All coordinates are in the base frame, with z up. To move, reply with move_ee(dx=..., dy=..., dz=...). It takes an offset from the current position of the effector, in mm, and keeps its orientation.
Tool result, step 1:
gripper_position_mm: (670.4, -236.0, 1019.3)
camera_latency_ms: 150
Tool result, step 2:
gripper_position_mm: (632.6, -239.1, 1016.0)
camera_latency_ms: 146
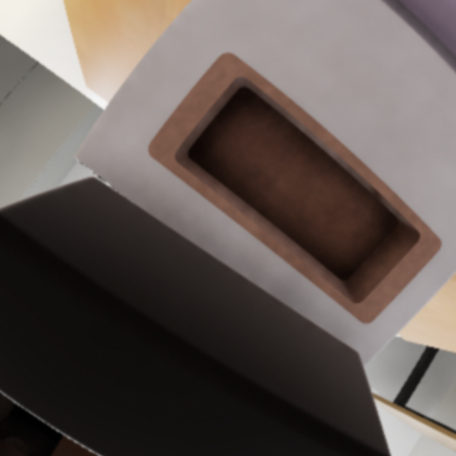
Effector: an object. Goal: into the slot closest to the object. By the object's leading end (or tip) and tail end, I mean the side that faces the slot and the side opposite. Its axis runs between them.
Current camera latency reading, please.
146 ms
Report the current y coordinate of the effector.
-239.1
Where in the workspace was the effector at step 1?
(670.4, -236.0, 1019.3)
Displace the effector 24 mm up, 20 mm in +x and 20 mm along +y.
move_ee(dx=20.0, dy=20.0, dz=24.0)
